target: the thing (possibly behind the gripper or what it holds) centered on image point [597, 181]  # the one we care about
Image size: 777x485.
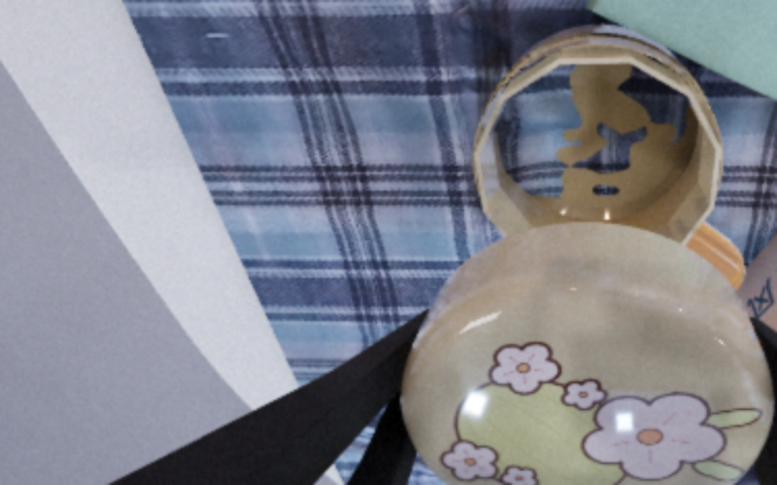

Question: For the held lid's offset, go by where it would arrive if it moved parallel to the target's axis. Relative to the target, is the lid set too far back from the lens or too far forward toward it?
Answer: Too far back from the lens, 27.3 mm.
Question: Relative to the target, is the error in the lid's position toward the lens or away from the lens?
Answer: Away from the lens
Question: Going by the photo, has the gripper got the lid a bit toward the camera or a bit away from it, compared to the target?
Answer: A bit away from the camera, 27.3 mm.
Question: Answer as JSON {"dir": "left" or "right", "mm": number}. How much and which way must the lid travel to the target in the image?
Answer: {"dir": "right", "mm": 1.5}
